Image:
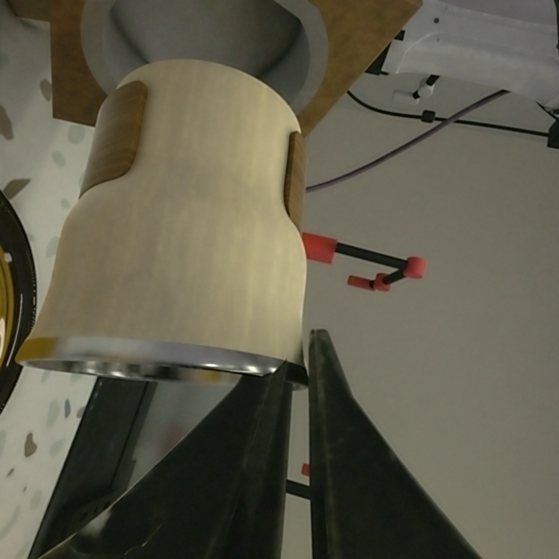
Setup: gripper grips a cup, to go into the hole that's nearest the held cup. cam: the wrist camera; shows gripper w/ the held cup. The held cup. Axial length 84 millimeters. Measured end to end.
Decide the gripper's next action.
Swing the cup's tail end 8° right, pivoting on its leading end. Shift the cup 0.8 mm right and 4.9 mm to the near side. Then push it straight in.
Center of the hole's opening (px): (210, 68)
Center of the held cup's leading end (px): (210, 132)
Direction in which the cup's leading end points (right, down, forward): [0.07, -0.95, 0.31]
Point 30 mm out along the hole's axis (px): (212, 140)
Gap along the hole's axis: 23.1 mm
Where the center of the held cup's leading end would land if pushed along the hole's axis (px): (208, 78)
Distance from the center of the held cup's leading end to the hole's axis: 5.0 mm
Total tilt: 8°
